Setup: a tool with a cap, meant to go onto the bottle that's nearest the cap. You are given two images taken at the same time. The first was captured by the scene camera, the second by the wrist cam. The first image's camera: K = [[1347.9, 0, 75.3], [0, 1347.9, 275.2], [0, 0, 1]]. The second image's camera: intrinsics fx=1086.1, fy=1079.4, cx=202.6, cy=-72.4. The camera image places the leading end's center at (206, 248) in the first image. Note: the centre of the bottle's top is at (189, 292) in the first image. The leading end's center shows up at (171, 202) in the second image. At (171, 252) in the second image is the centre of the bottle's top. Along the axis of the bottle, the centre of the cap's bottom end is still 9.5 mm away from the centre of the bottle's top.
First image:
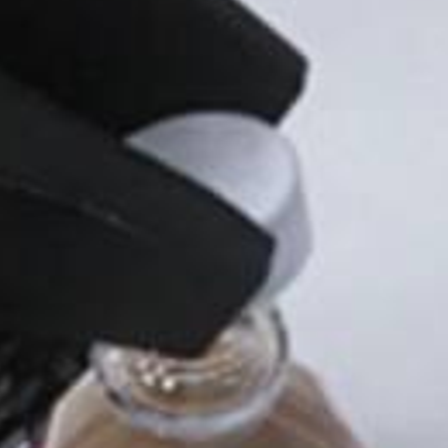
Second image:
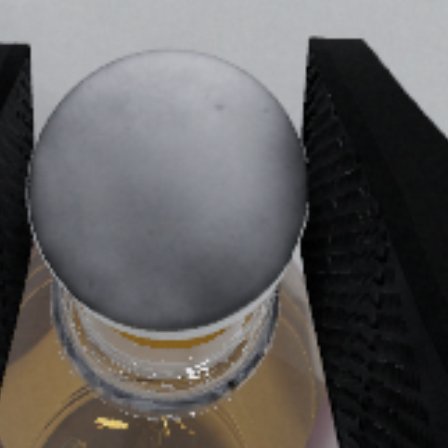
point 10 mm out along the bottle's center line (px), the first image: (186, 246)
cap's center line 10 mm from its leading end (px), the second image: (168, 184)
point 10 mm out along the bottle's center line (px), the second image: (175, 222)
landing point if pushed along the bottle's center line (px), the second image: (167, 231)
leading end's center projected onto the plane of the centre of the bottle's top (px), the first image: (207, 291)
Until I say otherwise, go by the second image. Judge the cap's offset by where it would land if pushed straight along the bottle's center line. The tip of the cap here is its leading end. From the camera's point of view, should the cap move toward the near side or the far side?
Toward the near side.
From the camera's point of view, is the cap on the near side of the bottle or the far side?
The far side.
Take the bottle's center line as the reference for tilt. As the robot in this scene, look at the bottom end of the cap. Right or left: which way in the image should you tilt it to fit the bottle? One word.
left
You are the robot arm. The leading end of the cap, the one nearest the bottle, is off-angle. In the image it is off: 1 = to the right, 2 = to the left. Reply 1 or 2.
1
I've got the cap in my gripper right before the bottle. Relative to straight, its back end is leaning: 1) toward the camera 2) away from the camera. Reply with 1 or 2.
1
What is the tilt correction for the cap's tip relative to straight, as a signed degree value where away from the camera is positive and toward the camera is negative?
-11°
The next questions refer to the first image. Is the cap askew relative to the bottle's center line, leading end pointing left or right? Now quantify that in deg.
right, 10°
